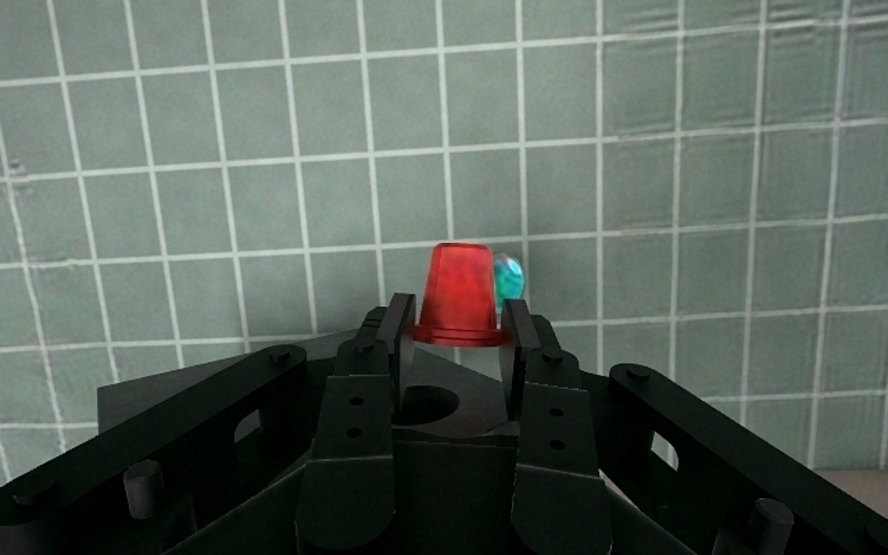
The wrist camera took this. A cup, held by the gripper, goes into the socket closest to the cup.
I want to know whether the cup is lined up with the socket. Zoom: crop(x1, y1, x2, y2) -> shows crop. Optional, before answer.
crop(310, 190, 620, 500)
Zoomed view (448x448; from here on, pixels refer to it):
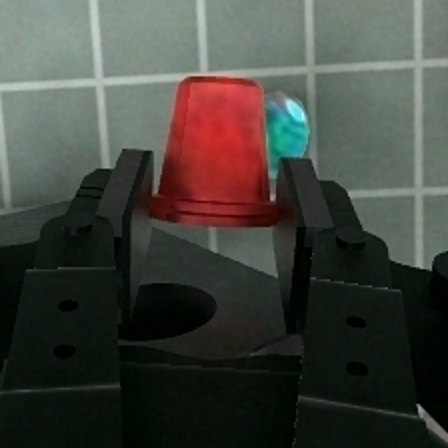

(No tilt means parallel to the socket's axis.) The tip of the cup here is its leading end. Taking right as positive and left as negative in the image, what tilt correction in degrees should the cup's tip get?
7.2°

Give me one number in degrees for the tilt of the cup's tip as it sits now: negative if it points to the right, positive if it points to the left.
+7.2°

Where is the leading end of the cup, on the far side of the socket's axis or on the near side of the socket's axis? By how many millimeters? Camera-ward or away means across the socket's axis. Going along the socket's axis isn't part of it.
1 mm to the near side

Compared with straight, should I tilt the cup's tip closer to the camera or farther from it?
Farther from the camera.

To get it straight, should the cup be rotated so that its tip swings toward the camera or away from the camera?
Away from the camera
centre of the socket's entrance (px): (151, 309)
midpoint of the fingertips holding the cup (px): (213, 204)
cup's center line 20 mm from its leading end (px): (217, 130)
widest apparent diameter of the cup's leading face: 132 px
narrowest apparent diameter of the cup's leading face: 15 px
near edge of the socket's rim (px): (149, 340)
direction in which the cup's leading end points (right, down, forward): [-0.06, 1.00, -0.02]
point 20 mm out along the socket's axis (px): (145, 227)
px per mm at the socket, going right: 4.3
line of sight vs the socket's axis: 65.7°
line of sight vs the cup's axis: 83.7°
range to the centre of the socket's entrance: 16.9 cm
